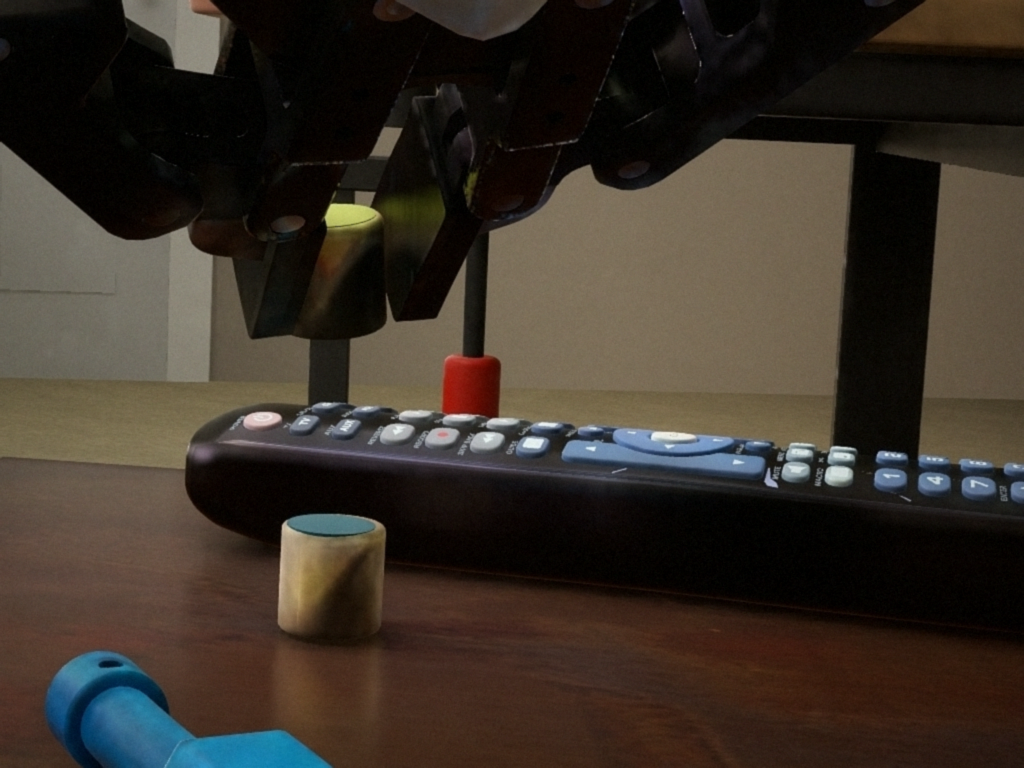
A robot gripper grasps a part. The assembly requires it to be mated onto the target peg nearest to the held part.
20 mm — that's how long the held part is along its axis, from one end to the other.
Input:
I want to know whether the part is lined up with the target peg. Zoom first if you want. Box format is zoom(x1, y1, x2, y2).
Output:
zoom(100, 110, 620, 630)
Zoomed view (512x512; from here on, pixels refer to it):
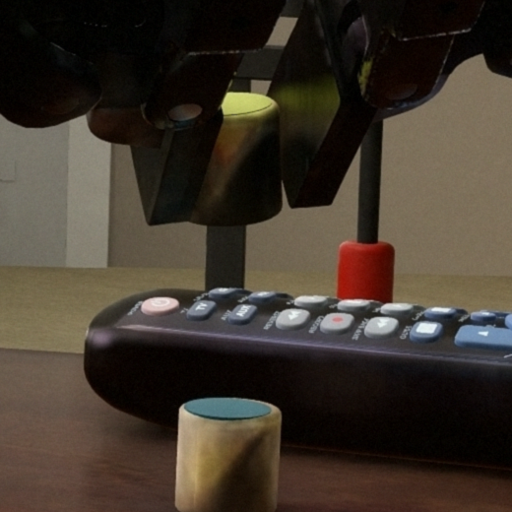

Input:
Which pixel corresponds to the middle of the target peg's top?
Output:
(230, 406)

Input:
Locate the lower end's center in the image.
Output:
(229, 212)

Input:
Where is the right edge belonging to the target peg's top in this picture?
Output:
(282, 408)

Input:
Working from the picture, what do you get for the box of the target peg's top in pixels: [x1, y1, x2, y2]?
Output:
[179, 395, 281, 417]

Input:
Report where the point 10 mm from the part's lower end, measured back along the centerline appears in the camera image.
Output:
(227, 156)

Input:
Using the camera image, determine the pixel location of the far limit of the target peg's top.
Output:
(231, 395)

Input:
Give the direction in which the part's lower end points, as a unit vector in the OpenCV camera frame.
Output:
[0.01, 0.94, 0.33]

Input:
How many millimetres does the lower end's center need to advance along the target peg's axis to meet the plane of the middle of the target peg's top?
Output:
34.9 mm

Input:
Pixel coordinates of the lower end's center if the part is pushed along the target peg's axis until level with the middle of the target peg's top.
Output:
(219, 409)

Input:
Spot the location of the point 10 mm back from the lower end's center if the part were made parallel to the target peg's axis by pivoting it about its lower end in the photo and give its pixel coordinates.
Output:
(232, 154)

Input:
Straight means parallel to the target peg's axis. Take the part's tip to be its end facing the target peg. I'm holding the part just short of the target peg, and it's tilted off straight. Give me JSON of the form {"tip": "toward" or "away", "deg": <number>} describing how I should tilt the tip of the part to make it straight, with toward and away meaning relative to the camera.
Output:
{"tip": "toward", "deg": 11.3}

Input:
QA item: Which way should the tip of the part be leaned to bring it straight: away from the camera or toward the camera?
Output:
The tip should be leaned 11.3° toward the camera.

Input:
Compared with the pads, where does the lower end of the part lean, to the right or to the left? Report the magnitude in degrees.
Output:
0.1° left

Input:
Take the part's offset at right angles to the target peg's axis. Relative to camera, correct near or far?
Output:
Far

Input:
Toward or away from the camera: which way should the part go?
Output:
Away from the camera

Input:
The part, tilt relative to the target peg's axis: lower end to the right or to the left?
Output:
right

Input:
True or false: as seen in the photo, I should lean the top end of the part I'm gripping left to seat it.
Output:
False
